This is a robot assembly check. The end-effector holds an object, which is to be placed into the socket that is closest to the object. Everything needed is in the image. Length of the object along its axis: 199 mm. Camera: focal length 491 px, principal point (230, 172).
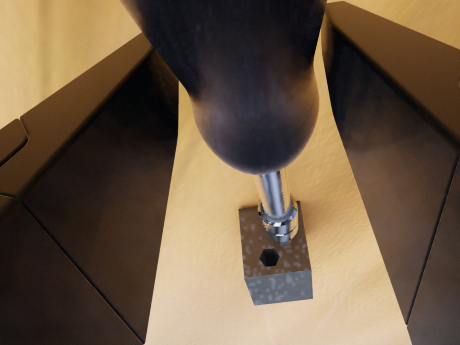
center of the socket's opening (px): (269, 257)
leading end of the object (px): (284, 239)
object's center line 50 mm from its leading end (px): (276, 203)
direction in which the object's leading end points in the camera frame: [0.15, 0.36, 0.92]
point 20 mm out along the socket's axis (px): (265, 238)
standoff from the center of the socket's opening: 16.2 mm
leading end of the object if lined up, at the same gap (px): (266, 242)
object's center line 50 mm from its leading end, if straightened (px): (274, 176)
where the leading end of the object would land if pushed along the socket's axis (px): (286, 254)

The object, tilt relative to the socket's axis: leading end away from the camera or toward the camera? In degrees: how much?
away, 11°

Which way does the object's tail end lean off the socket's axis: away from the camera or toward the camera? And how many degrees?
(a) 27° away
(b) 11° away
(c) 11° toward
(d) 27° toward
c

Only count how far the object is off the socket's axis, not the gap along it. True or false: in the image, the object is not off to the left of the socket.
True

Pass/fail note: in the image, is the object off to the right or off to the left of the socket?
Off to the right
